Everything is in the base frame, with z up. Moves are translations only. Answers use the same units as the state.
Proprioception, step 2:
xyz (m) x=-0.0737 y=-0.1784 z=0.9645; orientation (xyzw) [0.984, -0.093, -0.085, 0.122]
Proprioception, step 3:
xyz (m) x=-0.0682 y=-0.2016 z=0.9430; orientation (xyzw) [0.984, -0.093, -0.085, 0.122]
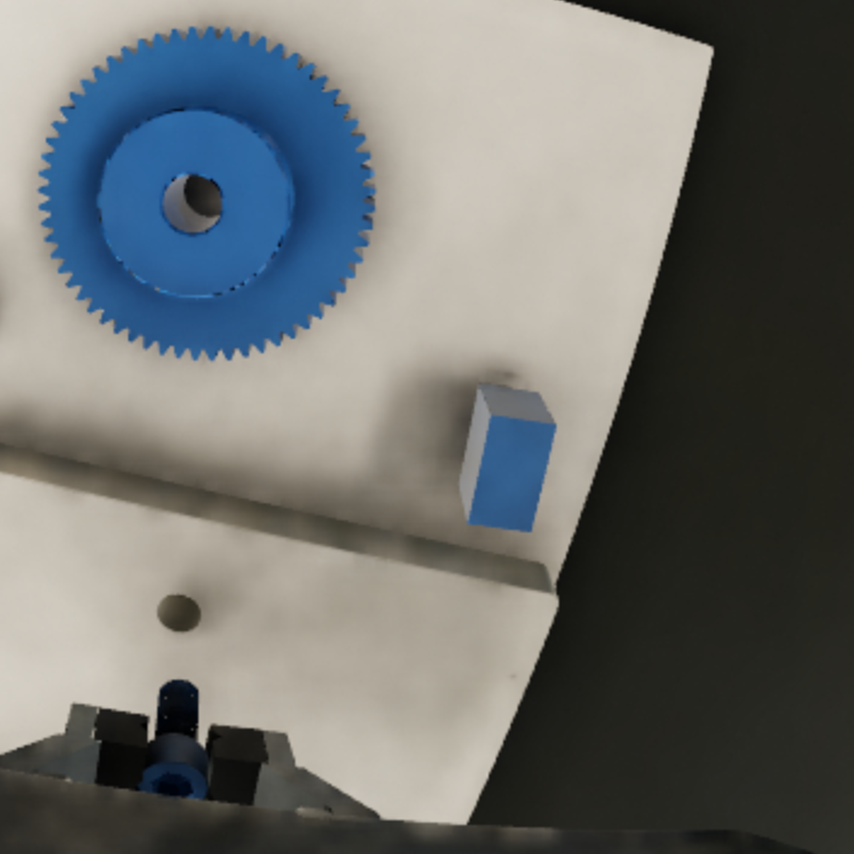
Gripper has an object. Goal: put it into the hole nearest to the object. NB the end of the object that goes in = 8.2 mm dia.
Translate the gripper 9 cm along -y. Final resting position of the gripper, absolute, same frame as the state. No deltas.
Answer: x=-0.0682 y=-0.2916 z=0.9430
